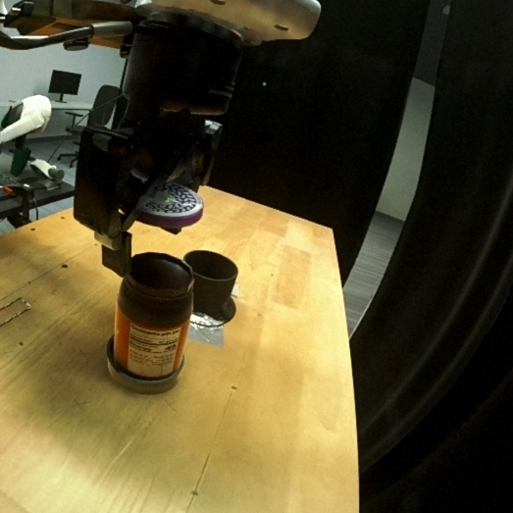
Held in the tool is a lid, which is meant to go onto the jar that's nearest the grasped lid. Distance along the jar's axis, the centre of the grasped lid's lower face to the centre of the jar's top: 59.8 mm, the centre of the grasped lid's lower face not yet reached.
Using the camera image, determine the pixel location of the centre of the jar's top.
[160, 269]
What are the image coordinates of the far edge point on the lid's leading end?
[163, 188]
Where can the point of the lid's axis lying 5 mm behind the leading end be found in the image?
[160, 199]
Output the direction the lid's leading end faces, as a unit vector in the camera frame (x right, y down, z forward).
[-0.30, 0.87, 0.39]
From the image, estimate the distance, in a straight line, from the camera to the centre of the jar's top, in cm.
26.2 cm
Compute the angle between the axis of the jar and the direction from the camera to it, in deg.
58°
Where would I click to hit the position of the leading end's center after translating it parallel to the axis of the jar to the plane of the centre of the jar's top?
[148, 271]
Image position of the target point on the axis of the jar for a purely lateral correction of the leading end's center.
[172, 204]
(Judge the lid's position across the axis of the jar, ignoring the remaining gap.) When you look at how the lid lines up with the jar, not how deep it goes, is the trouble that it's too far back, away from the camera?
No
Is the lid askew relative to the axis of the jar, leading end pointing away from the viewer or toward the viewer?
away
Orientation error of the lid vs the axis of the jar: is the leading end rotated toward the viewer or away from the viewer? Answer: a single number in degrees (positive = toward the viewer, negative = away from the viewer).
-6
